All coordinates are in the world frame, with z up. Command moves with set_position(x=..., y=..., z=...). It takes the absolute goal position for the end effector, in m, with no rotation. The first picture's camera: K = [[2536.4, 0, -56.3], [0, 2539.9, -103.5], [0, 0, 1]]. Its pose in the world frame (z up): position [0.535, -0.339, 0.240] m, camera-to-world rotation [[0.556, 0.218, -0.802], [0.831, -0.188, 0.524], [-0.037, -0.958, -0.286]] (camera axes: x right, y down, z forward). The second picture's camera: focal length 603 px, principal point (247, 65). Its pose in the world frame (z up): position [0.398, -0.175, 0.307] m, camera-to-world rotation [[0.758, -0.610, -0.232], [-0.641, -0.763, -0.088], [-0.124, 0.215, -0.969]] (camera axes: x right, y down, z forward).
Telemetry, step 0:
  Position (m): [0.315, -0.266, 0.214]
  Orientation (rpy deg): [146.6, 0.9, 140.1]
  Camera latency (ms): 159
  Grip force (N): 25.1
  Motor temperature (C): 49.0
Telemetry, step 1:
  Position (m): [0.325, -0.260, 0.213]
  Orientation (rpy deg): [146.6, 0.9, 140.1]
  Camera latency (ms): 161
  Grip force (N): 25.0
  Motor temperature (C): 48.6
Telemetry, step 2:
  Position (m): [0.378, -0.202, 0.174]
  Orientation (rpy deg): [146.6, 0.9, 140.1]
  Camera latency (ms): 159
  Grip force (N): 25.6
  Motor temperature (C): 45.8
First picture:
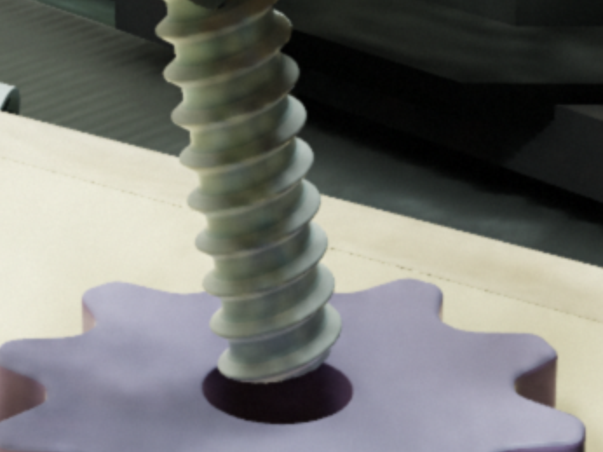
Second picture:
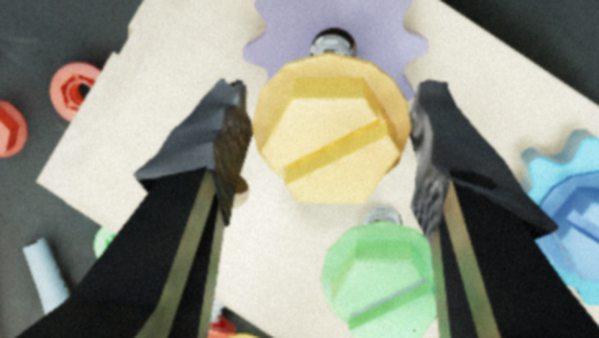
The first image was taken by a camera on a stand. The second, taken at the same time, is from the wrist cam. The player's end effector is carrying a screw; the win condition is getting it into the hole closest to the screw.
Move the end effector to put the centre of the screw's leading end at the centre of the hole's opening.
set_position(x=0.378, y=-0.202, z=0.172)

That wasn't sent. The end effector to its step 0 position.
set_position(x=0.315, y=-0.266, z=0.214)

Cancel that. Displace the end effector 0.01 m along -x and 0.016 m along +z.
set_position(x=0.368, y=-0.202, z=0.190)
